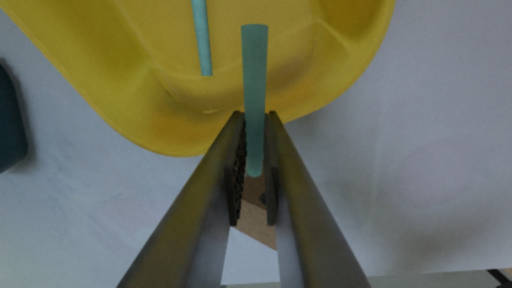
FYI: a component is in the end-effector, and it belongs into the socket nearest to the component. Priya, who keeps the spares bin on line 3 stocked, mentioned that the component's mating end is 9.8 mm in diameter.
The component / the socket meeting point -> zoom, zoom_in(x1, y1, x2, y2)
zoom_in(180, 100, 330, 250)
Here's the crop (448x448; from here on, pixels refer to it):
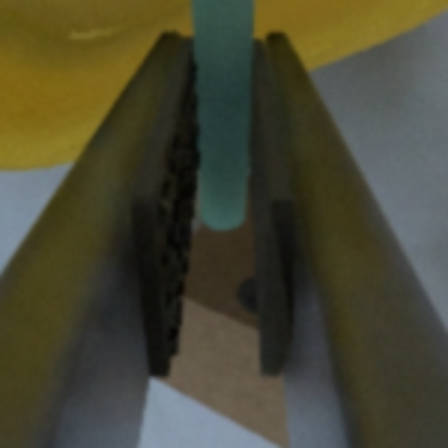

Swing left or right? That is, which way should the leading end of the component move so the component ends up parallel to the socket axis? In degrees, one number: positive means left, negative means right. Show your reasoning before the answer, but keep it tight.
Leading end at (223, 216)
30 mm back along its center line: (223, 82)
If it were straight, that would be at (225, 80)
The difference has a component of 1.6 px left
At about 5.66 px/mm, that's 1.6 / 5.66 = 0.3 mm
Its back end leans asin(0.3 / 30) = 1° that way, so its leading end points right
Answer: 1

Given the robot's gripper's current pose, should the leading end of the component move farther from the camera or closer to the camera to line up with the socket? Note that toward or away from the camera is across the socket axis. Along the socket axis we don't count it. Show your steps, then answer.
Leading end at (223, 216), socket at (262, 294)
Gap along the axis ≈ 31.6 mm
Pushed straight in, it lands at (221, 323)
Its miss has a component of 31.8 px closer to the camera
Scale that way ≈ 3.22 px/mm
Offset = 31.8 / 3.22 = 9.9 mm
Answer: Farther
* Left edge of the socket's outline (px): (241, 293)
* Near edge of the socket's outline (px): (262, 311)
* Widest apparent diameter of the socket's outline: 42 px
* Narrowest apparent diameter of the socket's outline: 32 px
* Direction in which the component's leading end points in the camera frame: [0.00, 0.87, 0.49]
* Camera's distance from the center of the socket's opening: 12.8 cm
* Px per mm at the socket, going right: 3.9
